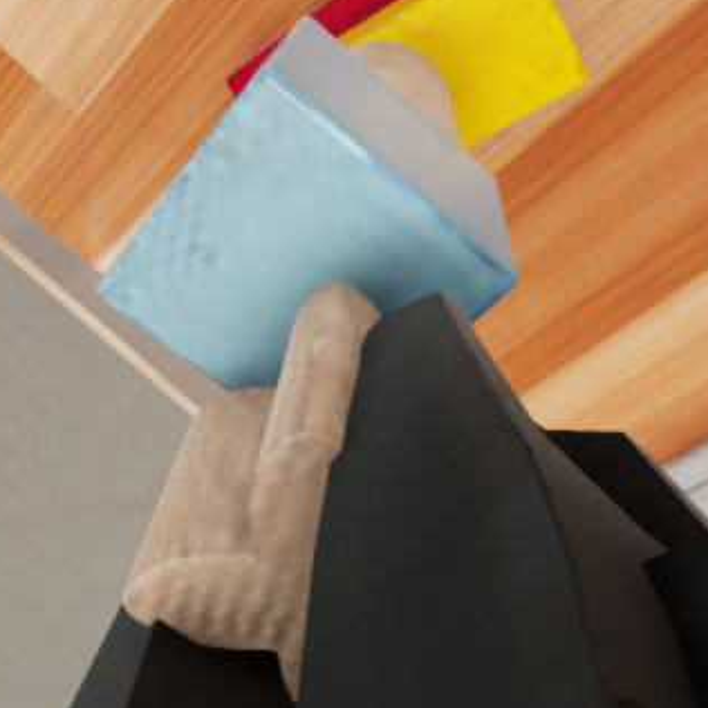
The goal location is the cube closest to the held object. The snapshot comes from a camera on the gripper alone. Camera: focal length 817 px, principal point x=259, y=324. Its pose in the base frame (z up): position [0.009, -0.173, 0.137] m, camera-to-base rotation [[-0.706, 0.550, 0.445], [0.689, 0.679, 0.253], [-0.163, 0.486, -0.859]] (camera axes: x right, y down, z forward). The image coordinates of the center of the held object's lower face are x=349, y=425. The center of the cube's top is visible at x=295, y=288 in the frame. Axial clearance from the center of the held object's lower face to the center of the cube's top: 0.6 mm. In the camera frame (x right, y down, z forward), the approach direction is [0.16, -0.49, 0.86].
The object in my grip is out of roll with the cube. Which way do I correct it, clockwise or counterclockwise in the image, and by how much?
Clockwise, by 2°.
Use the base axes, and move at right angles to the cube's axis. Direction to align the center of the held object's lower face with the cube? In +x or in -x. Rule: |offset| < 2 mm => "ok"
-x
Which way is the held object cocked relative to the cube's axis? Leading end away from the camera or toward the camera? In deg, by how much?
1 deg away
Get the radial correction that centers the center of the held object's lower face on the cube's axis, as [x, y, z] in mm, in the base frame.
[-6.2, -15.0, 0.0]
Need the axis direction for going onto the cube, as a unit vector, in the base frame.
[0.00, 0.00, -1.00]
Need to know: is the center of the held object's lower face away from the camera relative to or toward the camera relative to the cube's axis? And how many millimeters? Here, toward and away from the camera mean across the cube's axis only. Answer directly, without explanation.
14.2 mm away
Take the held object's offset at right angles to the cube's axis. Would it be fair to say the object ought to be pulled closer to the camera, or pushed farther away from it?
pulled
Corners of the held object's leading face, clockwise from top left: x=325, y=266, x=532, y=419, x=369, y=556, x=182, y=430
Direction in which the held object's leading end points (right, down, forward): [0.16, -0.47, 0.87]
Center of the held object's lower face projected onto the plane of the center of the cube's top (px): x=349, y=422
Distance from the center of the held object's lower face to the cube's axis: 16.2 mm
